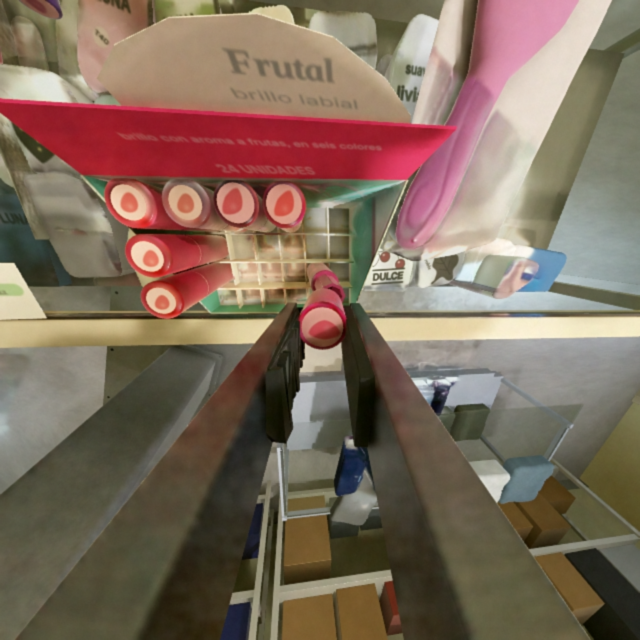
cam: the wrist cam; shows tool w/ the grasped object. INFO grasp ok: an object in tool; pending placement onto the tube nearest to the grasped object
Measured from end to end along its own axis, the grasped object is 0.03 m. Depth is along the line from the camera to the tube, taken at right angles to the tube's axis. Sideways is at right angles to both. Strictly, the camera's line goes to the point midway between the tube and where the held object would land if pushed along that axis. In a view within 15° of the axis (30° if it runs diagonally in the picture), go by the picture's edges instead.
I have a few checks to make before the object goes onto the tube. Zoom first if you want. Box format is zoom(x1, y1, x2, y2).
zoom(280, 250, 380, 350)
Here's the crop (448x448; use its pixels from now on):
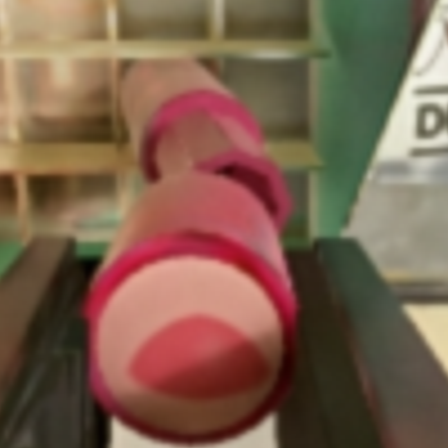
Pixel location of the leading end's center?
(196, 252)
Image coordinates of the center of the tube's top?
(234, 207)
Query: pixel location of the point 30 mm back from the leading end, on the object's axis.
(189, 347)
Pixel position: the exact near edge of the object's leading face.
(160, 179)
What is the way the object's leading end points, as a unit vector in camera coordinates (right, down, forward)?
[0.03, -0.29, 0.96]
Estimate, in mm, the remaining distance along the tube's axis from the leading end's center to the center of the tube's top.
4.3 mm
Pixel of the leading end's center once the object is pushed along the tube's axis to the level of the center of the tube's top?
(191, 240)
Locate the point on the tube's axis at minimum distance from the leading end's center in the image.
(240, 218)
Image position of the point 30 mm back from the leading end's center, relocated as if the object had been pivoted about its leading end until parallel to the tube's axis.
(244, 373)
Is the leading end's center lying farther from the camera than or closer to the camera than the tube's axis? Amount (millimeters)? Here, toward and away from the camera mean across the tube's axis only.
farther, 1.2 mm
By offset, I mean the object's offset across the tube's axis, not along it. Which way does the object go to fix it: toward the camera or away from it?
Toward the camera, 1.2 mm.
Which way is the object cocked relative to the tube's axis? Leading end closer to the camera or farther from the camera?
farther
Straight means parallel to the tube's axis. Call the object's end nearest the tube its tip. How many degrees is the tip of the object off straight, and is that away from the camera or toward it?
7°, away from the camera
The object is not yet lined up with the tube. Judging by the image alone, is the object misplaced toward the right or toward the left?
Toward the left
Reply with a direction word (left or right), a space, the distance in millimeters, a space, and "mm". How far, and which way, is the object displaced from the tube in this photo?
left 5.7 mm
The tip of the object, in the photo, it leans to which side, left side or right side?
right
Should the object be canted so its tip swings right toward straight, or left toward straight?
Left
